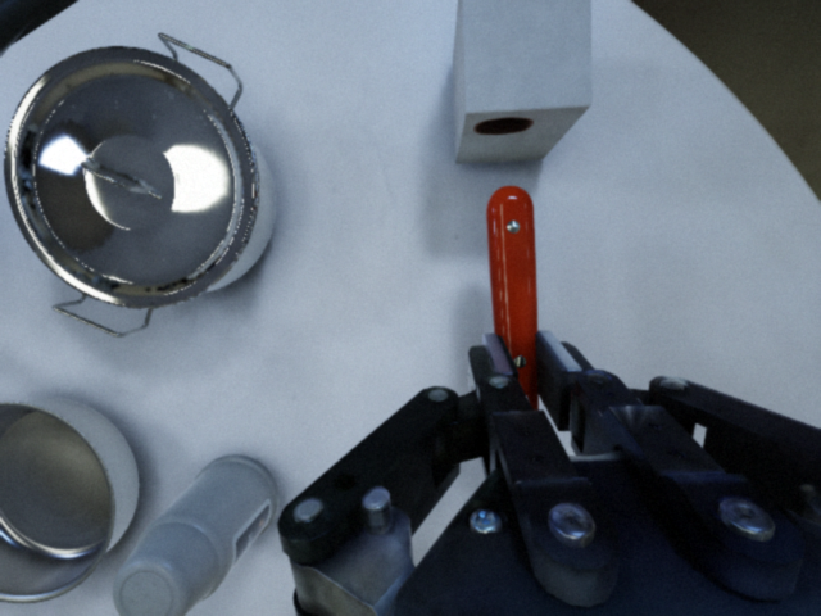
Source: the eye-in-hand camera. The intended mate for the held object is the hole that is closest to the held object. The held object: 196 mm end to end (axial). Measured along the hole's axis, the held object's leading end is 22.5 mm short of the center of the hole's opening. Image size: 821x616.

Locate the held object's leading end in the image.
(508, 186)
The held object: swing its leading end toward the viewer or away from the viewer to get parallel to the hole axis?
toward
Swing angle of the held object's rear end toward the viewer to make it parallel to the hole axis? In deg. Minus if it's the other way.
-2
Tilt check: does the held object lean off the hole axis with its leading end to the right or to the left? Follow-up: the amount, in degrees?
left, 2°
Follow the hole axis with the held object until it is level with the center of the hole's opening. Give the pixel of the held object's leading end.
(506, 126)
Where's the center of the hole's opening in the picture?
(503, 126)
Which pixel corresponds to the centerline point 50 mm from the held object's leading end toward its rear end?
(514, 316)
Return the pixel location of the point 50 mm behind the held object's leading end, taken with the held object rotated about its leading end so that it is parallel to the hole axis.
(511, 315)
